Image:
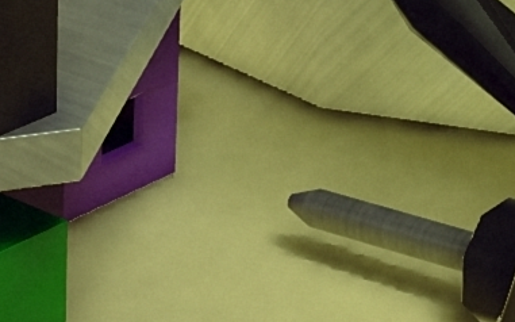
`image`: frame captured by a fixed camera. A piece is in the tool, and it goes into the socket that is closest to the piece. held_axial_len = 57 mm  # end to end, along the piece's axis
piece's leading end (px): [290, 200]
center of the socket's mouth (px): [121, 127]
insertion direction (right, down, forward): [-0.78, -0.27, 0.56]
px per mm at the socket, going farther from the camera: 4.8
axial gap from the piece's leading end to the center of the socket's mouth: 25.4 mm
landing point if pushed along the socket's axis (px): [136, 141]

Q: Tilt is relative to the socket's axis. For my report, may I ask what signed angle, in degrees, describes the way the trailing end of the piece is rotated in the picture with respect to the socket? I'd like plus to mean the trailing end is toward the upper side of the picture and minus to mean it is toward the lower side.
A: +4°

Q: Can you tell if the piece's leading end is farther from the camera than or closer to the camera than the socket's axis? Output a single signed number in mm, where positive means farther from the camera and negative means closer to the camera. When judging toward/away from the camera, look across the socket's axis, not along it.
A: +4.1

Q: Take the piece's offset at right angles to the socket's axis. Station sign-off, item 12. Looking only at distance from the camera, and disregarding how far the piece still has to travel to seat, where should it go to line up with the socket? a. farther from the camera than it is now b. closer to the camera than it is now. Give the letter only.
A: b

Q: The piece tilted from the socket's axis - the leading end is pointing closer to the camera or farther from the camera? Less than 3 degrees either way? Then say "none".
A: none
